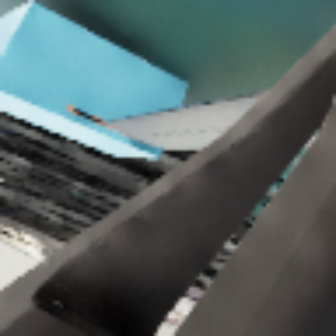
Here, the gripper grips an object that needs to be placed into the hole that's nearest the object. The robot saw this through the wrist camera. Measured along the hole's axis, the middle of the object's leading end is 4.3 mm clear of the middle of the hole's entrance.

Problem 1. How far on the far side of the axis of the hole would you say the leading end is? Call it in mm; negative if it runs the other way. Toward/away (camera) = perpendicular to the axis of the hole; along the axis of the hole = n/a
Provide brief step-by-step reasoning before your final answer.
Leading end at [131, 136], hole at [106, 124]
Gap along the axis ≈ 4.3 mm
Pushed straight in, it lands at [126, 136]
Its miss has a component of 20.3 px farther from the camera
Scale that way ≈ 2.45 px/mm
Offset = 20.3 / 2.45 = 8.3 mm
Answer: 8.3

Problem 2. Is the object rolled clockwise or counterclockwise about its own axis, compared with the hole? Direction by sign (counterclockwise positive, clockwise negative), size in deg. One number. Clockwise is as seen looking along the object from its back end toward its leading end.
-1

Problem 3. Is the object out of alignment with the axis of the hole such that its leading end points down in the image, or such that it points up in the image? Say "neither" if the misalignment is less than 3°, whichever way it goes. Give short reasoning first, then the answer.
Leading end at [131, 136]
50 mm back along its center line: [176, 132]
If it were straight, that would be at [201, 135]
The difference has a component of 3.9 px up in the image
At about 3.12 px/mm, that's 3.9 / 3.12 = 1.2 mm
Its back end leans asin(1.2 / 50) = 1° that way, so its leading end points down in the image
Answer: neither

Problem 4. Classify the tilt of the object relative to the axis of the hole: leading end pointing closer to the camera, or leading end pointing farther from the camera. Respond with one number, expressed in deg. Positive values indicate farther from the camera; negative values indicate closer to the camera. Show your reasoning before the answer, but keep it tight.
If it were straight, the object would be seen about 26° from end-on
It's seen about 16° from end-on
Its back end leans 26 - 16 = 10° closer to the camera, so its leading end points farther from the camera
Answer: 10

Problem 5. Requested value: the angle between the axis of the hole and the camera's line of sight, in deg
24°
